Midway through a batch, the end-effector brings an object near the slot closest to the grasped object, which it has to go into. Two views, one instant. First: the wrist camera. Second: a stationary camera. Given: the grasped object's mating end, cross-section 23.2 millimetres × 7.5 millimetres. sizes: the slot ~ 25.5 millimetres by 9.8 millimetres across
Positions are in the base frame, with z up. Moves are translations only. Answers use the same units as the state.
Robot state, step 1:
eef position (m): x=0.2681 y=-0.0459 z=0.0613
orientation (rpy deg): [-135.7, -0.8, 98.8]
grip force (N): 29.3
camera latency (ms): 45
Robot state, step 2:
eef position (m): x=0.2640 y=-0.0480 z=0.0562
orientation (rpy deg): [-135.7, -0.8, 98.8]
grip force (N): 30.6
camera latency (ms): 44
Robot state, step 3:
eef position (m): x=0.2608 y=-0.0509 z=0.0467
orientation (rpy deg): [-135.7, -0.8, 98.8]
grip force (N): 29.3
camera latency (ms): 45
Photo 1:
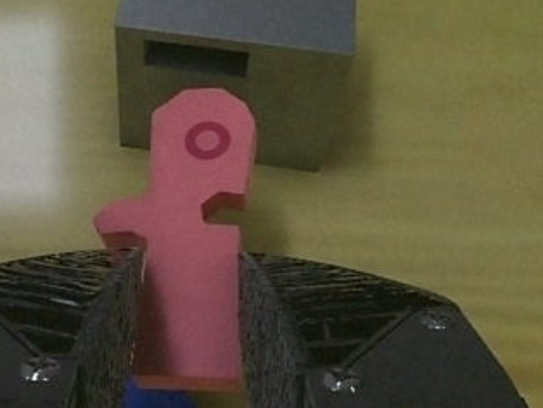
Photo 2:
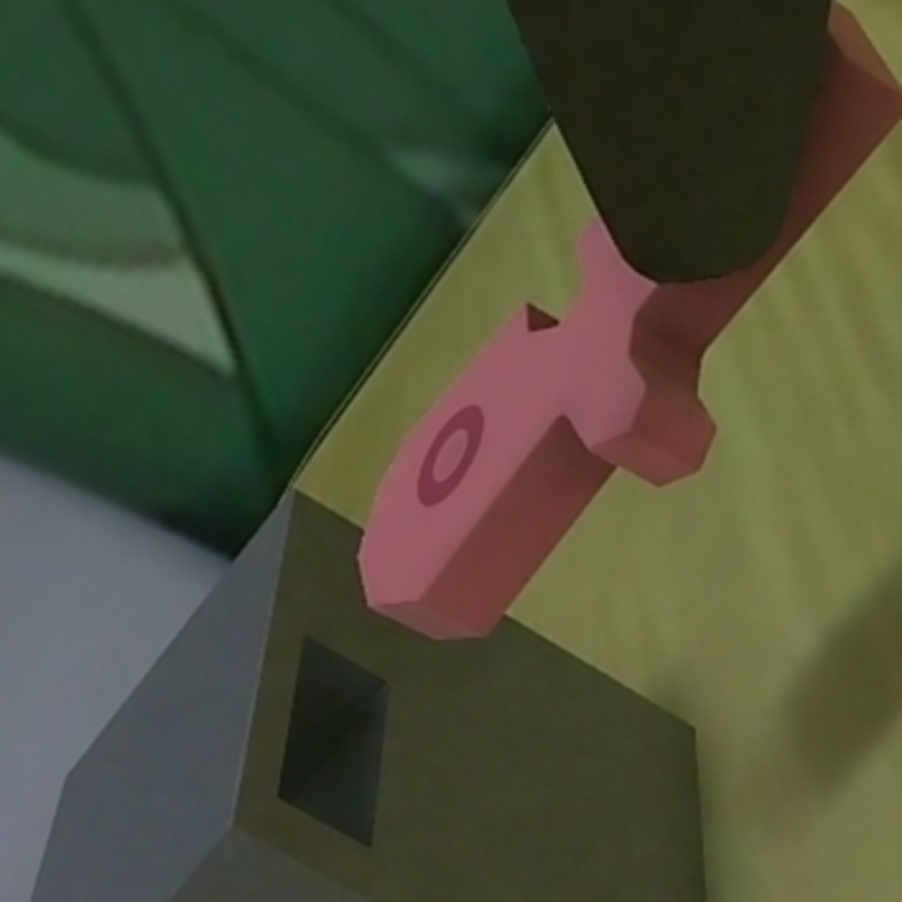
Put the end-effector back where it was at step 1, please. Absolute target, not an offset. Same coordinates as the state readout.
x=0.2681 y=-0.0459 z=0.0613
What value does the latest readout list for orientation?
[-135.7, -0.8, 98.8]
